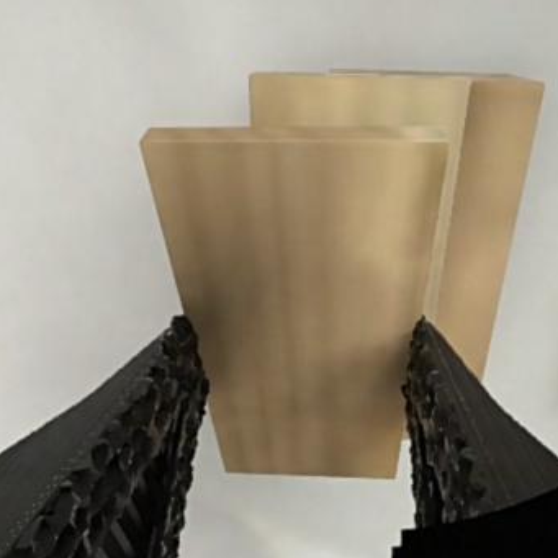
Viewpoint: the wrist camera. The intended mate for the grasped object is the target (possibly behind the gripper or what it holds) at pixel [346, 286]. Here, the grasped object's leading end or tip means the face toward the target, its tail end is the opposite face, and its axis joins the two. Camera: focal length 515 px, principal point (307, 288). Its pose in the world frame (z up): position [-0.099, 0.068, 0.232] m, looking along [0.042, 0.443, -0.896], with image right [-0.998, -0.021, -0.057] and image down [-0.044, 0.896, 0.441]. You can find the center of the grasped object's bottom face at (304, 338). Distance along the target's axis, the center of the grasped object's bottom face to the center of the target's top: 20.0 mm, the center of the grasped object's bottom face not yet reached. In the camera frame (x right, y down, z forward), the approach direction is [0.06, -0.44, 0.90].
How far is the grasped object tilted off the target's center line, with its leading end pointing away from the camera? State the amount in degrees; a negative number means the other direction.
-15.1
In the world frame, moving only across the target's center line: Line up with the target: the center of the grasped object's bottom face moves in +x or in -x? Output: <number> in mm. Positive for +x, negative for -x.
-9.3
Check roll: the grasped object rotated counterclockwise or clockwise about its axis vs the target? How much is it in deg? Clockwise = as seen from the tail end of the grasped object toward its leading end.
Counterclockwise, 2.1°
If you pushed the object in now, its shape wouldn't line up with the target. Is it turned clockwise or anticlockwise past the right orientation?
It's turned anticlockwise past it.
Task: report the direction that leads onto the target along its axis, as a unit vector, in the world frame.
[0.00, 0.00, -1.00]
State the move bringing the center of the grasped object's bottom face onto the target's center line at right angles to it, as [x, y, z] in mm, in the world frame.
[-9.3, -3.5, 0.0]
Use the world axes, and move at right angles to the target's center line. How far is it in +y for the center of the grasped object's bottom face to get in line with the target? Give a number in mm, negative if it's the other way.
-3.5
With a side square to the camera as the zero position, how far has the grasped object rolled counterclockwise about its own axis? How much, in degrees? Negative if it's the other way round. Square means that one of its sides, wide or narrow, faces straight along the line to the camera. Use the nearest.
+5.3
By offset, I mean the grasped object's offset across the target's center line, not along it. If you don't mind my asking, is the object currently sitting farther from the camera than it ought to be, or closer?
farther
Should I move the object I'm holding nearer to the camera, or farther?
I should move it nearer.
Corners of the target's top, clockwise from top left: (247, 72), (473, 78), (418, 442), (257, 433)
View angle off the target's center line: 26.1°
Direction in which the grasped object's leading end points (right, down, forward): [0.06, -0.66, 0.75]
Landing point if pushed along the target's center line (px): (309, 297)
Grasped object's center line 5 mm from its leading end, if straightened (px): (303, 351)
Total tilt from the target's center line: 15.1°
